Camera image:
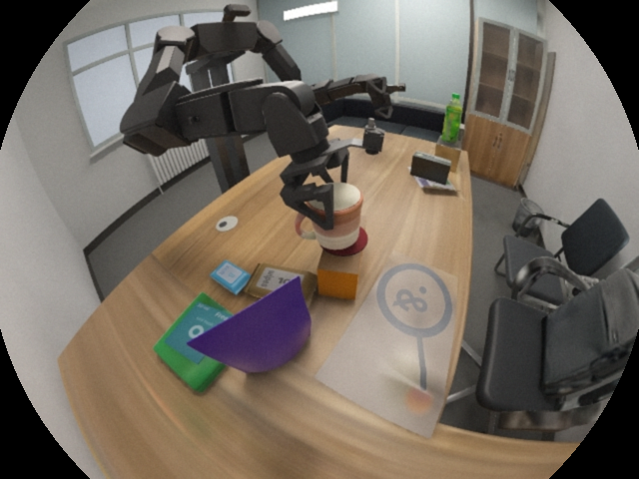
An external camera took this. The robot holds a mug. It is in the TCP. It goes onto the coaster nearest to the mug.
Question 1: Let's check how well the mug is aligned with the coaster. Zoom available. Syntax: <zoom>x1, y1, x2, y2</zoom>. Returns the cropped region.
<zoom>290, 180, 410, 300</zoom>
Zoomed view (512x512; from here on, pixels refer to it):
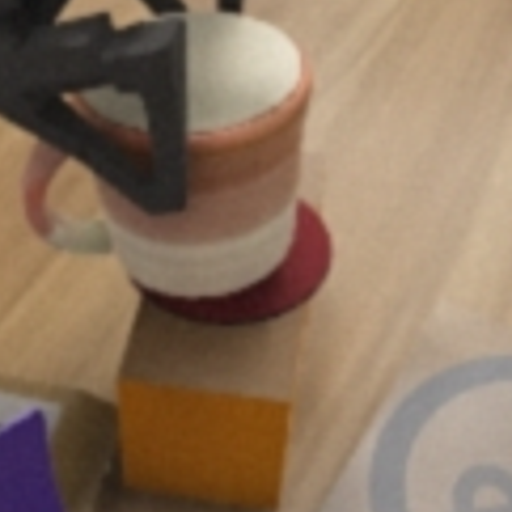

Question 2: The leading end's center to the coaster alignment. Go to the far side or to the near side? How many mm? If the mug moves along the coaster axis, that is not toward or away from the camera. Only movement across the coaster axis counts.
Can't tell exactly from this view: somewhere between 1.0 mm to the far side and 13.0 mm to the far side. A closer look or another angle would help.

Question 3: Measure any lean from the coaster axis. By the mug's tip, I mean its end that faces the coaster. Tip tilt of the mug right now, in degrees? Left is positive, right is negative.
-3°

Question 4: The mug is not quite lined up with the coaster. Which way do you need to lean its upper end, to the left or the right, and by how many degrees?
To the right, 3°
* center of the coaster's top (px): (227, 243)
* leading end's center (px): (202, 234)
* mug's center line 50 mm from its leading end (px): (194, 137)
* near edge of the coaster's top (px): (227, 322)
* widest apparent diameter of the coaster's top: 211 px
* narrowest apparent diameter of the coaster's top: 145 px
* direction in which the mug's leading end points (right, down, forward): [0.11, 0.73, 0.68]
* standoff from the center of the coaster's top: 13.5 mm
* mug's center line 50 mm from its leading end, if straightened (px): (201, 137)
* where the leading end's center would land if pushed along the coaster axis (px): (202, 257)
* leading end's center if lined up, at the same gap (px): (227, 220)
